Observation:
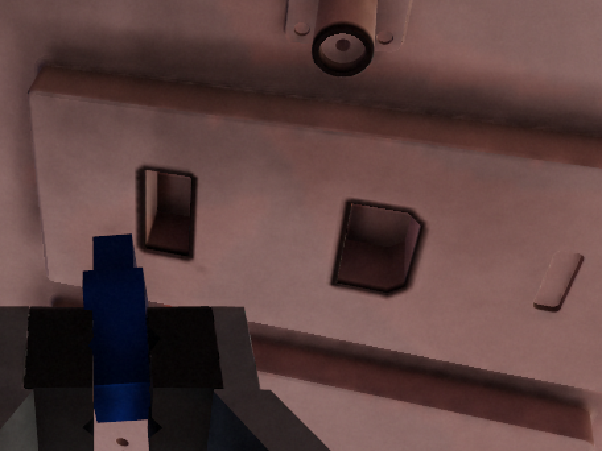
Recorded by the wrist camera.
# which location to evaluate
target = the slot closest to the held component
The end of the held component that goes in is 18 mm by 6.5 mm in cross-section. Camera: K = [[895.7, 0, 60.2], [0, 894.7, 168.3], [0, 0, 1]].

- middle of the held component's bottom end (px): (118, 271)
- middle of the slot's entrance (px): (166, 214)
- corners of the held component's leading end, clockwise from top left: (92, 236), (131, 233), (143, 304), (107, 307)
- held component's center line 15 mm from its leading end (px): (121, 343)
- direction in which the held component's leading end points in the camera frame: [0.02, -0.66, 0.75]
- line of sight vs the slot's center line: 45°
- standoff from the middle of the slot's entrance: 18.6 mm
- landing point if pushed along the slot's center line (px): (145, 198)
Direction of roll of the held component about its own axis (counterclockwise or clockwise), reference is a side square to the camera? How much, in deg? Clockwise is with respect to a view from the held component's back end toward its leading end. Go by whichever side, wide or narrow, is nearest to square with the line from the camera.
6° counterclockwise
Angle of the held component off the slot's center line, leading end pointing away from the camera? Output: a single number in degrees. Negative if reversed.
4
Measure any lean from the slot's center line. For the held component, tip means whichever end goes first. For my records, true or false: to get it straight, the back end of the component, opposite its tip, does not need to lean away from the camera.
False
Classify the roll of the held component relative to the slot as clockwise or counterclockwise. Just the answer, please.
counterclockwise
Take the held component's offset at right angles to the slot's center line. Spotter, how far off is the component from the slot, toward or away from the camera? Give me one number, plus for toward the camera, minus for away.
+2.2 mm
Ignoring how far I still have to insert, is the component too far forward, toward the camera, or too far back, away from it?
It's too far forward.
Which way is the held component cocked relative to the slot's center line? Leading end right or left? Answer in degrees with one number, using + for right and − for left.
-16
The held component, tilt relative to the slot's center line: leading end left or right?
left
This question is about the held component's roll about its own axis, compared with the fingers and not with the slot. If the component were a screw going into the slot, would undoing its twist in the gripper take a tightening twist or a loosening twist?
It would take a tightening twist of 7 degrees.
